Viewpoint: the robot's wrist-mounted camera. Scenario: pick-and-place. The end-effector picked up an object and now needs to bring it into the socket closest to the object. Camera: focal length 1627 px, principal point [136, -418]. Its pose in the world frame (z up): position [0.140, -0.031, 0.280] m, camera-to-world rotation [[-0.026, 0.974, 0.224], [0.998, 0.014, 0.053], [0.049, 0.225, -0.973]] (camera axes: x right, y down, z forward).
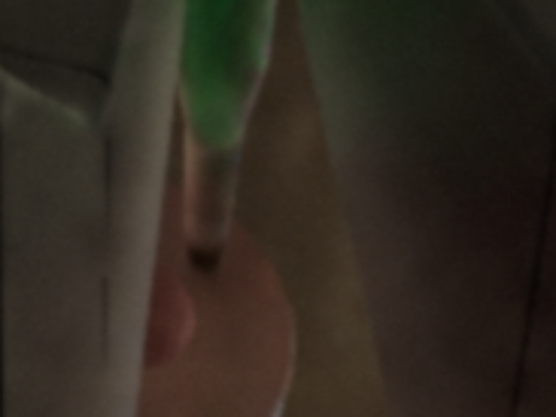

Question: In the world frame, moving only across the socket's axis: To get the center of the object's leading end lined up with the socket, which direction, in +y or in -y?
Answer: -y
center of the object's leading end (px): [204, 259]
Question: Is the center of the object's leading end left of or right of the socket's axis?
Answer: right
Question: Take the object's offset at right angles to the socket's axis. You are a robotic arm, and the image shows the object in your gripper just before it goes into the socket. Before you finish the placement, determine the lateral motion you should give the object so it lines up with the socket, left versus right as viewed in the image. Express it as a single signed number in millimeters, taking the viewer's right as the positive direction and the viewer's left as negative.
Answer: -5 mm
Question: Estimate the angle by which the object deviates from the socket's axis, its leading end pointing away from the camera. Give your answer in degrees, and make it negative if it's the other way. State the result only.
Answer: +2
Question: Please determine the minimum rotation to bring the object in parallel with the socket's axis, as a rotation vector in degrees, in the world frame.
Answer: [-2, 0, -7]
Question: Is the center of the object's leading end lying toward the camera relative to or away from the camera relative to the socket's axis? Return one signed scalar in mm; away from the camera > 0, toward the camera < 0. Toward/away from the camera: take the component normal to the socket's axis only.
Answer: +5
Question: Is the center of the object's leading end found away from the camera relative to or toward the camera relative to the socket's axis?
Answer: away
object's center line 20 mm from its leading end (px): [217, 77]
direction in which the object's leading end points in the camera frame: [-0.03, 0.87, 0.49]
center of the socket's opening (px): [128, 309]
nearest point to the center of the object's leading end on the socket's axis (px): [131, 298]
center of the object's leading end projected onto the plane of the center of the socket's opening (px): [201, 269]
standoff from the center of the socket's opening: 1 mm
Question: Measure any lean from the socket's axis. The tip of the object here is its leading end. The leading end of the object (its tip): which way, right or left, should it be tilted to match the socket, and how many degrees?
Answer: Left, 7°
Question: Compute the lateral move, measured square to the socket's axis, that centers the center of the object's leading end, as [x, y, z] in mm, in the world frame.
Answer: [0.5, -6.0, 4.1]
